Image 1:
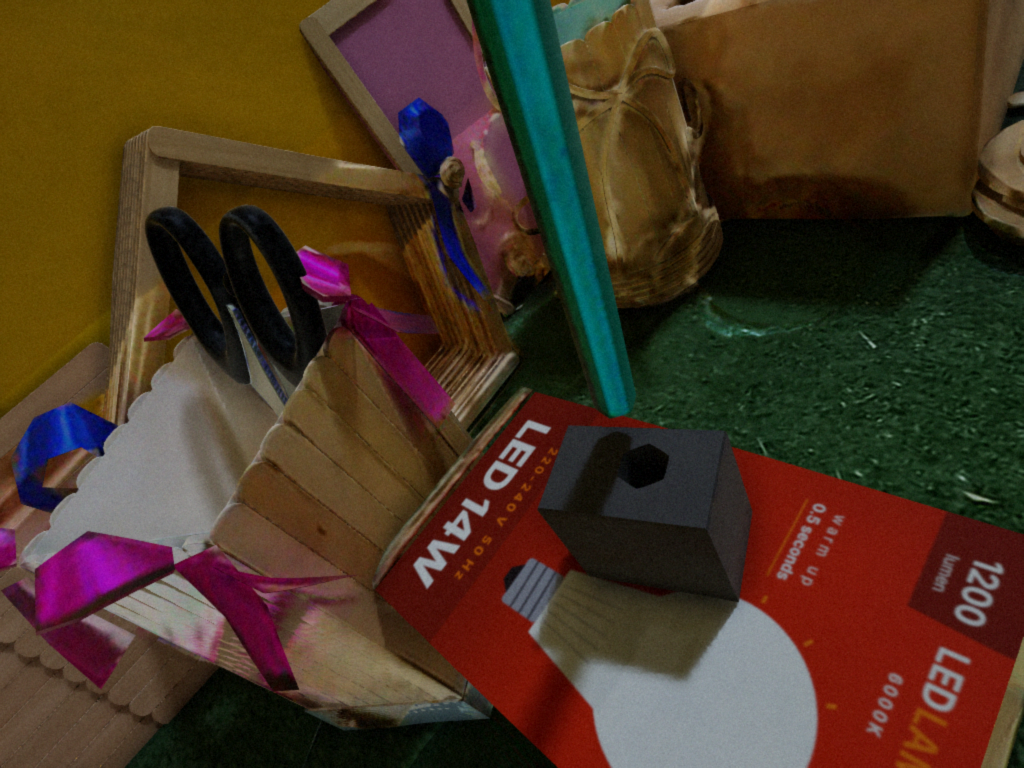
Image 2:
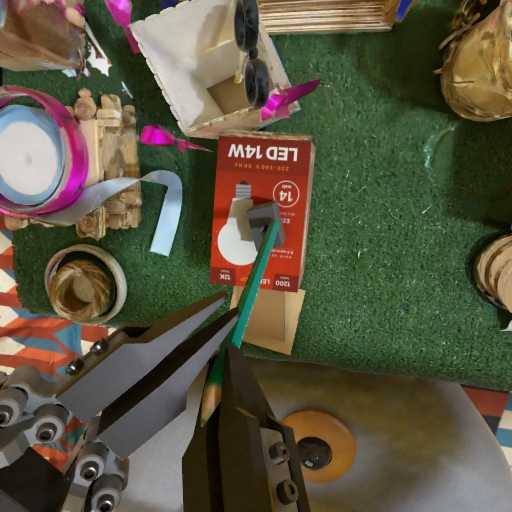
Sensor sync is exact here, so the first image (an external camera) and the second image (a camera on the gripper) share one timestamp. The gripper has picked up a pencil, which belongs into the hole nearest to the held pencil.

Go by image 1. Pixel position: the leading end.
x=615, y=403
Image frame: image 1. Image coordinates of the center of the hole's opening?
x=642, y=465
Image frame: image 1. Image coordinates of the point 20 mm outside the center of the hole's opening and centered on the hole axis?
x=606, y=393
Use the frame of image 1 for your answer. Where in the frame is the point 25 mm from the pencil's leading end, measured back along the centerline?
x=589, y=305
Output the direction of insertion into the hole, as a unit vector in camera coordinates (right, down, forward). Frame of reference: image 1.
[0.42, 0.65, 0.64]
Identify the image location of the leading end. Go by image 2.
x=274, y=224
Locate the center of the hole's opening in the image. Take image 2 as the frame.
x=266, y=232
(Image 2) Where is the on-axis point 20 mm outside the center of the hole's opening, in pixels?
x=261, y=237
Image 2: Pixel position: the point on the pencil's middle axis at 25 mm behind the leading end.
x=269, y=238
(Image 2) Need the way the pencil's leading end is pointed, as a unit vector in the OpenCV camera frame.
[0.17, -0.42, 0.89]
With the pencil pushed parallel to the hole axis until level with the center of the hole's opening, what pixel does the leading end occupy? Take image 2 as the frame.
x=275, y=222
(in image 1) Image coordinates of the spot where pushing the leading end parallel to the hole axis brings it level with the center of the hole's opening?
x=627, y=427
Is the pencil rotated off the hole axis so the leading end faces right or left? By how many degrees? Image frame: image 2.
0.4° left
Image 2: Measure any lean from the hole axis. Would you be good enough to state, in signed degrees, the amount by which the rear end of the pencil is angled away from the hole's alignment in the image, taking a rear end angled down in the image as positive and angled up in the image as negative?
+10.3°
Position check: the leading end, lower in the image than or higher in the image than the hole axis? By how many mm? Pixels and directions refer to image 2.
7 mm higher
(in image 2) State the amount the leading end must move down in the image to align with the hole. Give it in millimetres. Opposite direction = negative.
+7
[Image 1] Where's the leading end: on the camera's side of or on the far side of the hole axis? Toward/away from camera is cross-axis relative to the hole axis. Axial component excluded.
Far side
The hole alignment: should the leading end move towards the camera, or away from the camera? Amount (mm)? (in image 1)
10 mm towards
